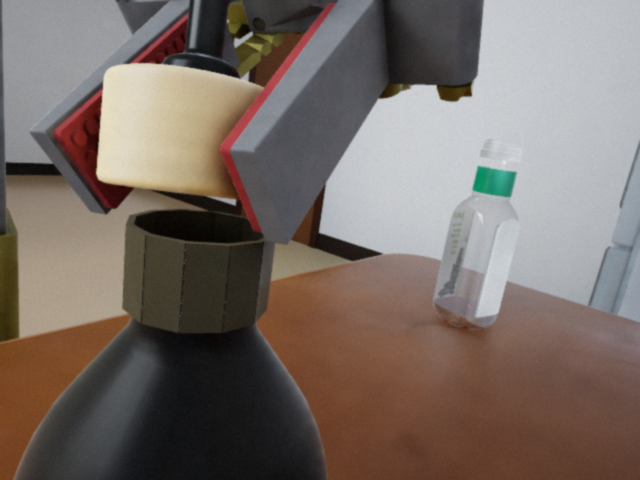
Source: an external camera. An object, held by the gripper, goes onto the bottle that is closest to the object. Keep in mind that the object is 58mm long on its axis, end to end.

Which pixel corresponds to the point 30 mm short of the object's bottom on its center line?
(204, 51)

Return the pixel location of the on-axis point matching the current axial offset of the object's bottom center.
(206, 195)

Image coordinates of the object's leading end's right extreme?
(275, 202)

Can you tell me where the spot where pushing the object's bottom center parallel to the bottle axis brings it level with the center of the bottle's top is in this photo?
(188, 221)

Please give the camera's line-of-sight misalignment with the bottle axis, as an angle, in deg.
77°

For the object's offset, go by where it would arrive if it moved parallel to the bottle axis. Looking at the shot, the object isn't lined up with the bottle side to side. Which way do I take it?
Right

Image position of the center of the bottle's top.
(204, 224)

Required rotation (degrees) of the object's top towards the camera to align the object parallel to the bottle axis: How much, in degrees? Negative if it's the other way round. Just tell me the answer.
9

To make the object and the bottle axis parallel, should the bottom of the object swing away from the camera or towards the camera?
Away

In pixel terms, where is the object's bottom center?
(190, 192)
